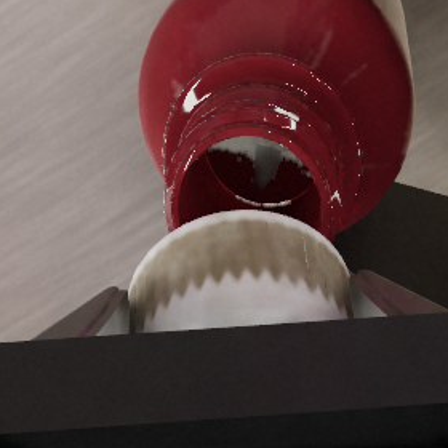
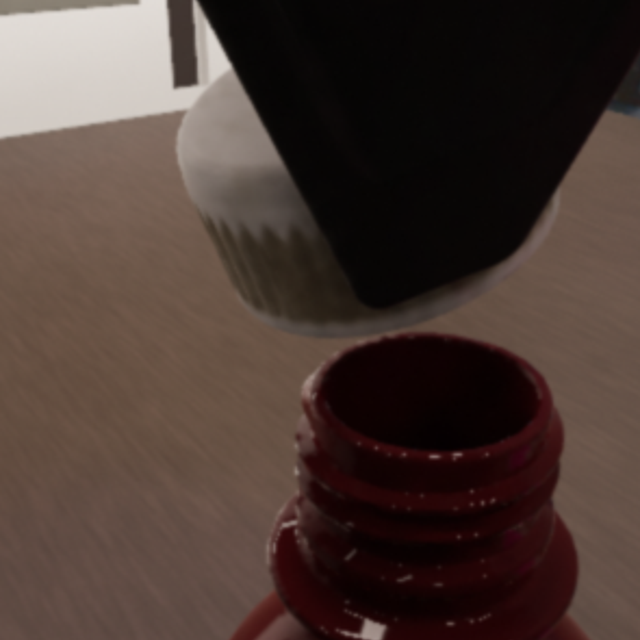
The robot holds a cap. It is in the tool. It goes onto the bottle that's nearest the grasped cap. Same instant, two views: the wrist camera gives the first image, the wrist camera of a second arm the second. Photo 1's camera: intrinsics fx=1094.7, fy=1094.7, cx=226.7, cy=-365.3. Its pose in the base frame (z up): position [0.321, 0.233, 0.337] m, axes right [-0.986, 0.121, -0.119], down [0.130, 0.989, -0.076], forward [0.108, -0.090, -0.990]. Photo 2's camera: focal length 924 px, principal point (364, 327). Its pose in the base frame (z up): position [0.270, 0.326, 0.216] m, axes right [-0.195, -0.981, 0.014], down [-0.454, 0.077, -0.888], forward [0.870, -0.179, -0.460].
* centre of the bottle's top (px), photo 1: (249, 210)
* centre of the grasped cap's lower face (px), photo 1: (240, 303)
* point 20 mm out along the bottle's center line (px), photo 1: (234, 278)
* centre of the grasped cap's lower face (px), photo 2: (391, 226)
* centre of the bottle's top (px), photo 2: (431, 387)
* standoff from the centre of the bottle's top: 17 mm
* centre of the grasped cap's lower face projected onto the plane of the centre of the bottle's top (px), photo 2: (386, 390)
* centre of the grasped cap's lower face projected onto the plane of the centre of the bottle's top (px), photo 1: (252, 241)
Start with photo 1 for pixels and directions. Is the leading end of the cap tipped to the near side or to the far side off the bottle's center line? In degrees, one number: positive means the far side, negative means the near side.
-16.9
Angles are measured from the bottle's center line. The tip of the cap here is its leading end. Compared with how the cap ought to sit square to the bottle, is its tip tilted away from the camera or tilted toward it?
Toward it
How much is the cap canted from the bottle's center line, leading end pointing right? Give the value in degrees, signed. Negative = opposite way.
-13.5
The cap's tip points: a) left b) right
a
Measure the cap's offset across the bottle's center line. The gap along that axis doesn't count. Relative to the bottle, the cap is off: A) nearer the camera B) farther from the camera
B
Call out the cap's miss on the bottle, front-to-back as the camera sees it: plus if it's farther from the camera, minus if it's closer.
+4 mm
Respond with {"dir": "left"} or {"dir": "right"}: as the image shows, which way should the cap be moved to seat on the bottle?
{"dir": "left"}
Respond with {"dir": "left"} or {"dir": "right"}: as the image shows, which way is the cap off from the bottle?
{"dir": "right"}
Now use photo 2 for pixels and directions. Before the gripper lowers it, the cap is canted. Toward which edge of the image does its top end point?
Left
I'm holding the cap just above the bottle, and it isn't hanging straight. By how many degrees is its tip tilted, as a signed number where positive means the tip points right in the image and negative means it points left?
17.5°
